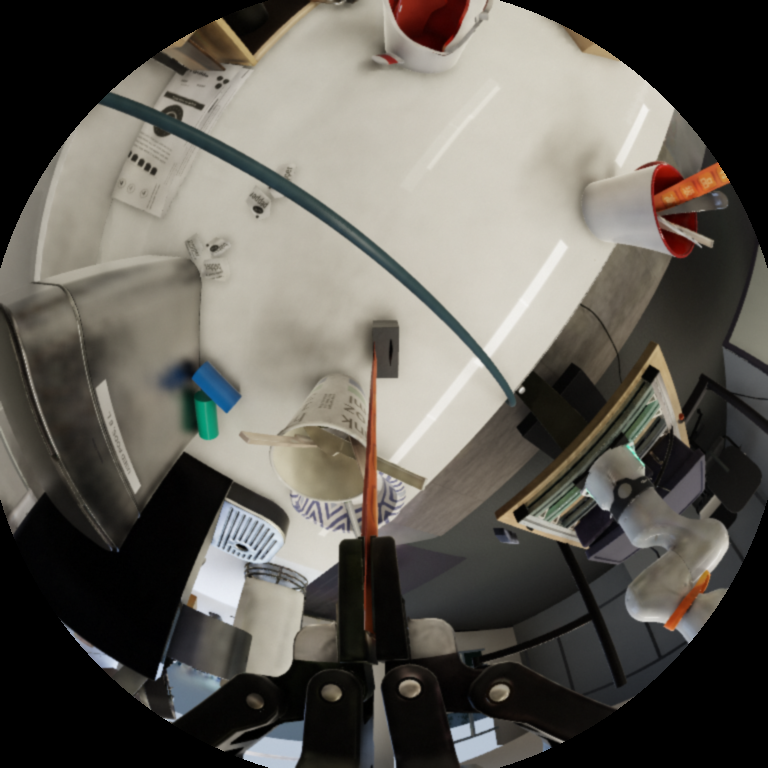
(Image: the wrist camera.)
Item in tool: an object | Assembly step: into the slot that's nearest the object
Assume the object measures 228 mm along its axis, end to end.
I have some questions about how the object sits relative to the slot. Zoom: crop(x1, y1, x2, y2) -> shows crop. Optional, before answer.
crop(350, 310, 450, 410)
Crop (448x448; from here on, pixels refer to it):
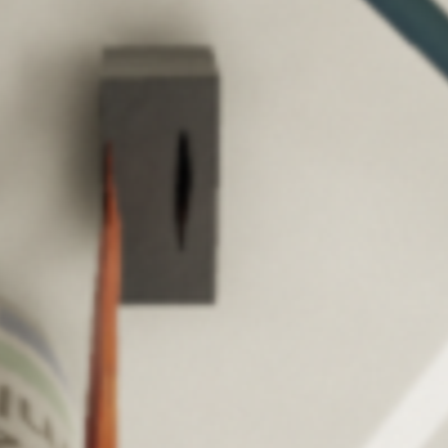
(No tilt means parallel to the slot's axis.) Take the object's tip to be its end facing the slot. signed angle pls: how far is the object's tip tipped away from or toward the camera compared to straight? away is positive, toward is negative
+2°
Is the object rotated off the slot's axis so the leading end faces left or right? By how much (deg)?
0 degrees
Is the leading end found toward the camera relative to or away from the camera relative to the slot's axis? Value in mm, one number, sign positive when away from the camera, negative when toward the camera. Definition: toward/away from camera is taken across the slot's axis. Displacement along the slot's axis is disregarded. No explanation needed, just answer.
0.3
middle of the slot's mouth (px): [183, 191]
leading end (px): [110, 200]
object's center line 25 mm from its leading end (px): [109, 242]
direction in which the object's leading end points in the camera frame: [-0.02, -0.42, 0.91]
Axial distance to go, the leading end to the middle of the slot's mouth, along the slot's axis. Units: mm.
Unclear from this far: roughly 0 to 22 mm. A closer look would help.
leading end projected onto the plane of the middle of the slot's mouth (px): [110, 197]
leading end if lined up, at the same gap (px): [183, 194]
